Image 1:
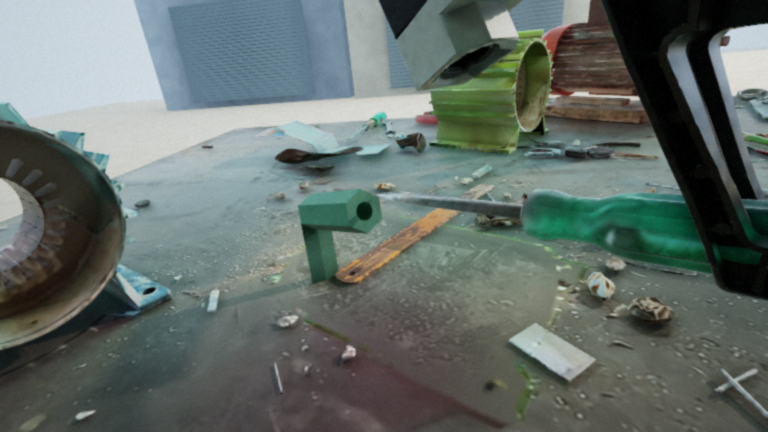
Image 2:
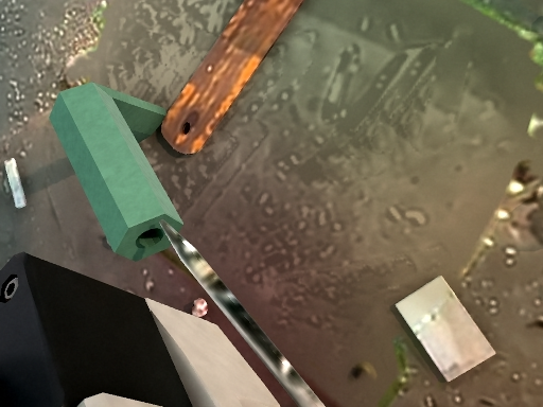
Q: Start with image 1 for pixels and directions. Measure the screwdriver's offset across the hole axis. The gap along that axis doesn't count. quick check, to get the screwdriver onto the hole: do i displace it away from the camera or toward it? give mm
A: toward the camera, 7 mm
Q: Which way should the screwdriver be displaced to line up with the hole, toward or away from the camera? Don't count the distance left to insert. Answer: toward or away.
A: toward
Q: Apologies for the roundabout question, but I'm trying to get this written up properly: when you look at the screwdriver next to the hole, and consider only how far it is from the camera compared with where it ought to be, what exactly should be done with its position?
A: Move it closer to the camera
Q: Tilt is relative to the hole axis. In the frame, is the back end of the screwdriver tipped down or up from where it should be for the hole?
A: down
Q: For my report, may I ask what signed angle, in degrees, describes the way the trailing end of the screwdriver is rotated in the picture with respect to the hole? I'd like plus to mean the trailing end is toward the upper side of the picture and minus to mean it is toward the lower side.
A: -7°
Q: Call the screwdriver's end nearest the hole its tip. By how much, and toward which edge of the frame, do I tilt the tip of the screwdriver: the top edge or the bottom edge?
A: 7° toward the bottom edge
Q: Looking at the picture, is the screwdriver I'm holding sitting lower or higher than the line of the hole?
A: higher
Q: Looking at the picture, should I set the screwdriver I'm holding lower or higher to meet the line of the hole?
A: lower
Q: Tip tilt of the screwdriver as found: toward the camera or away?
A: As found, the tip is tilted 8° toward the camera.
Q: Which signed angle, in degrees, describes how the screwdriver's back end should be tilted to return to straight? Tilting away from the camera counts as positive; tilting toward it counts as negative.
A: -8°
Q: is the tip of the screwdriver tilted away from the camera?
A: no
